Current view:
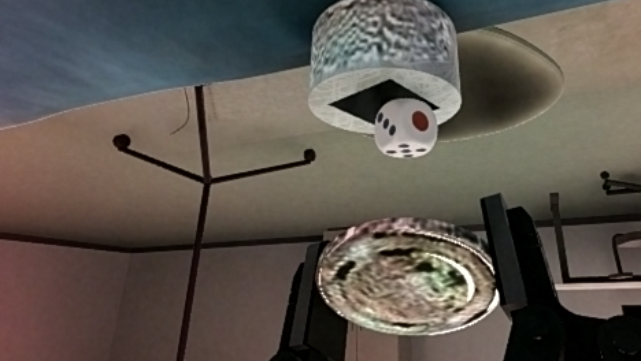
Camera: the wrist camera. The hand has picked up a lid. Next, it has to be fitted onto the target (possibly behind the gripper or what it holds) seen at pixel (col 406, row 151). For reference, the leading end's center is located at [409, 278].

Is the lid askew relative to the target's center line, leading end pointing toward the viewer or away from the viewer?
Away
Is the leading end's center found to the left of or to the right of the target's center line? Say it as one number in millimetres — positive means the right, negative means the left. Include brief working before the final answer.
Leading end at [409, 278], target at [406, 151]
Gap along the axis ≈ 43.7 mm
Pushed straight on, it lands at [406, 151]
Its miss has a component of 0.3 px to the right
Scale that way ≈ 2.77 px/mm
Offset = 0.3 / 2.77 = 0.1 mm
Answer: 0.1
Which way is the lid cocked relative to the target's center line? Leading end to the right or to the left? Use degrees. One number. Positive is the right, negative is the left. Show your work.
Leading end at [409, 278]
10 mm back along its center line: [408, 307]
If it were straight, that would be at [410, 312]
The difference has a component of 1.3 px to the left
At about 3.23 px/mm, that's 1.3 / 3.23 = 0.4 mm
Its tail end leans asin(0.4 / 10) = 2° that way, so its leading end points to the right
Answer: 2
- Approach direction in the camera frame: [-0.01, -0.93, 0.37]
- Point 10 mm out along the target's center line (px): [406, 177]
